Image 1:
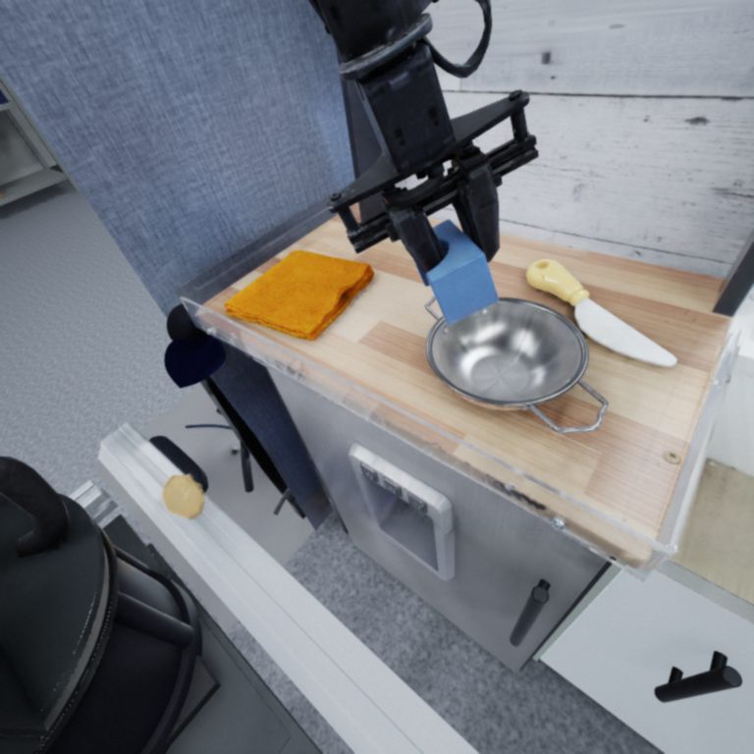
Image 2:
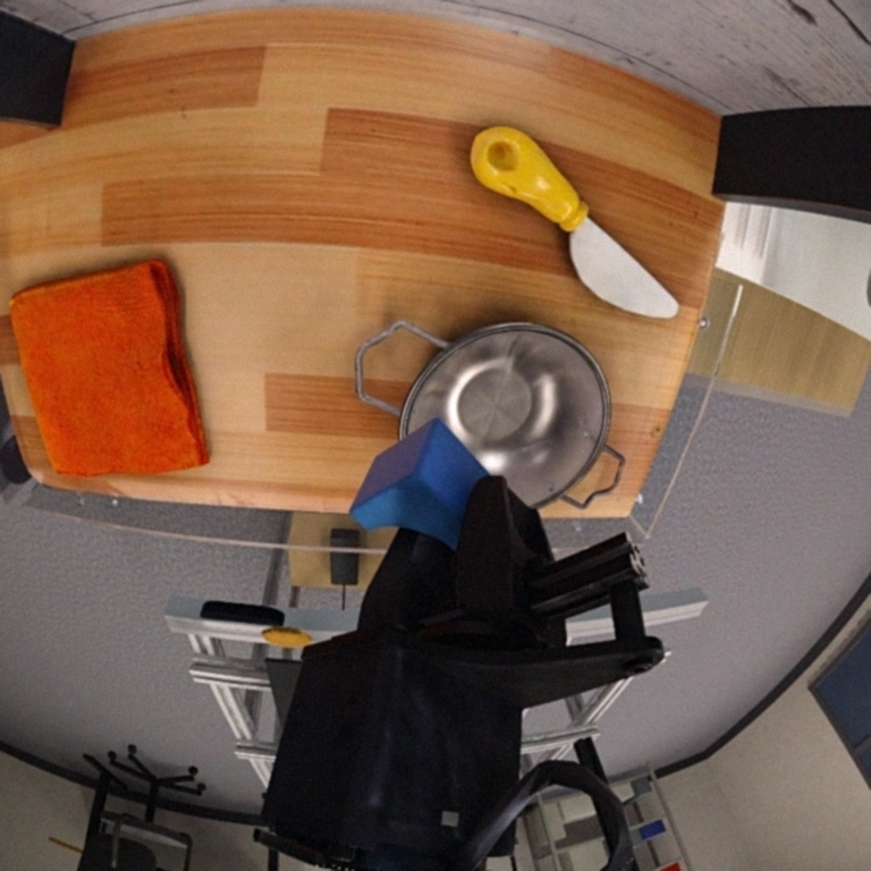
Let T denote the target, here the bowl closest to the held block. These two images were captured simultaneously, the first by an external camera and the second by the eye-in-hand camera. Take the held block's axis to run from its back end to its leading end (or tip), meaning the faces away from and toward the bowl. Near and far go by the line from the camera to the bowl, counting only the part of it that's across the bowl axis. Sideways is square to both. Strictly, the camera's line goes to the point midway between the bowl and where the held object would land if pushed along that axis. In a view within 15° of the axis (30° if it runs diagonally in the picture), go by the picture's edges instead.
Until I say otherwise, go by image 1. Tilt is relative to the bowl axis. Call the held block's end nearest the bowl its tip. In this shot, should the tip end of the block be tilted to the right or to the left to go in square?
It should be tilted to the left.
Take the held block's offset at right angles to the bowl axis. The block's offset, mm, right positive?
-29 mm
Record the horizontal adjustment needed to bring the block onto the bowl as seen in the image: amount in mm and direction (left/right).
29 mm right
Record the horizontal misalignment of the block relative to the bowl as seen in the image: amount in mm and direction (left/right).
29 mm left
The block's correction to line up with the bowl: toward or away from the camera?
Toward
